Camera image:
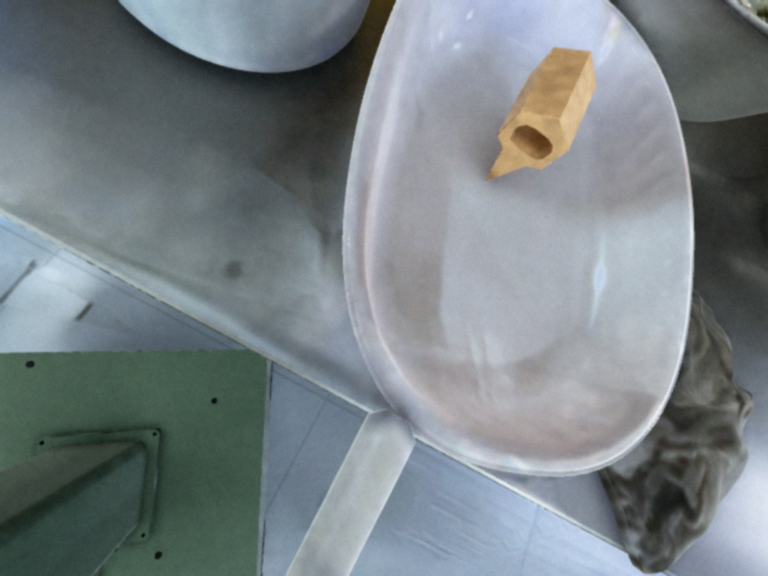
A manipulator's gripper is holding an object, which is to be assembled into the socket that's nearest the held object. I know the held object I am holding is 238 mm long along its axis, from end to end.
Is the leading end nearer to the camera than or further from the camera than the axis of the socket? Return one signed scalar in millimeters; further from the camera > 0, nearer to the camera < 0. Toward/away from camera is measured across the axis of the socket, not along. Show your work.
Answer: Leading end at [398, 415], socket at [531, 142]
Gap along the axis ≈ 171.6 mm
Pushed straight in, it lands at [536, 131]
Its miss has a component of 12.0 px nearer to the camera
Scale that way ≈ 1.54 px/mm
Offset = 12.0 / 1.54 = 7.8 mm
Answer: -7.8
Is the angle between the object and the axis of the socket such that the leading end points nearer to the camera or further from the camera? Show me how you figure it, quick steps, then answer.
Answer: Leading end at [398, 415]
50 mm back along its center line: [331, 544]
If it were straight, that would be at [333, 548]
The difference has a component of 1.6 px further from the camera
At about 1.18 px/mm, that's 1.6 / 1.18 = 1.4 mm
Its rear end leans asin(1.4 / 50) = 2° that way, so its leading end points nearer to the camera
Answer: Nearer
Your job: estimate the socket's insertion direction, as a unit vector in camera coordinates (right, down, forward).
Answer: [0.48, -0.82, 0.31]
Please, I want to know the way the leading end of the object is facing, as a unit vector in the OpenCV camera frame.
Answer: [0.49, -0.82, 0.28]
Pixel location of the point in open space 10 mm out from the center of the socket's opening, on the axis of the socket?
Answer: [525, 154]
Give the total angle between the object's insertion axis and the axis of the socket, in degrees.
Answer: 2°
